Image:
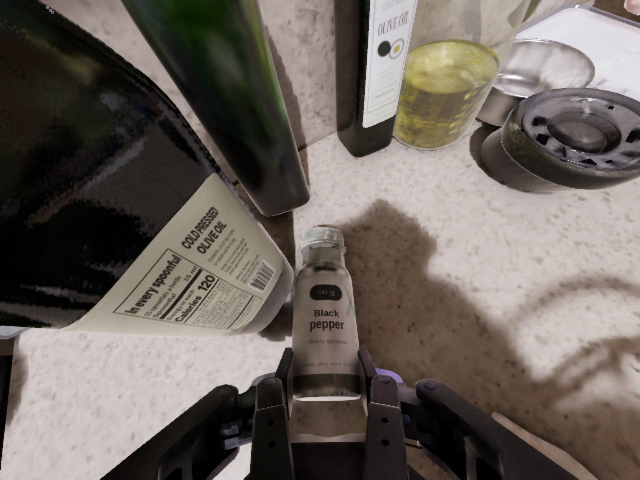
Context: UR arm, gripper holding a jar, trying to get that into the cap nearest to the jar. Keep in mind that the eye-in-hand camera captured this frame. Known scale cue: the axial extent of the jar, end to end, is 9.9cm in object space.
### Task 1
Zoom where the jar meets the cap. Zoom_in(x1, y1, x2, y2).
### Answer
zoom_in(200, 180, 430, 410)
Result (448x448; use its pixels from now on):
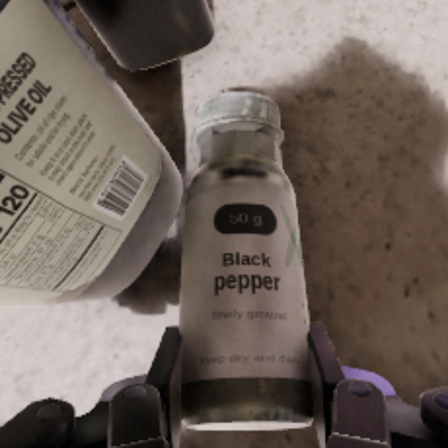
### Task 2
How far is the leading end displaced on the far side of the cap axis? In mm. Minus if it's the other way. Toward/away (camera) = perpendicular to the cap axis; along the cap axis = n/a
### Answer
-2.3
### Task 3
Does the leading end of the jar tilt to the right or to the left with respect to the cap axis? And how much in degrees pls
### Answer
1° right
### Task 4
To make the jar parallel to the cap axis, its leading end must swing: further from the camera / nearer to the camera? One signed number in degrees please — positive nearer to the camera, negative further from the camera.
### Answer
11
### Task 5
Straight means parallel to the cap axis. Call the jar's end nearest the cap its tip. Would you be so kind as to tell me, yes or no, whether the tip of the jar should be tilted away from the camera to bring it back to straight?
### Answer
No
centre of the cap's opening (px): (237, 140)
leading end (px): (239, 154)
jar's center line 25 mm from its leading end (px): (241, 204)
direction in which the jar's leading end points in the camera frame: [-0.01, -0.77, 0.63]
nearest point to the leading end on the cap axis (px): (238, 156)
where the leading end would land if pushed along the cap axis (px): (238, 138)
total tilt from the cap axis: 11°
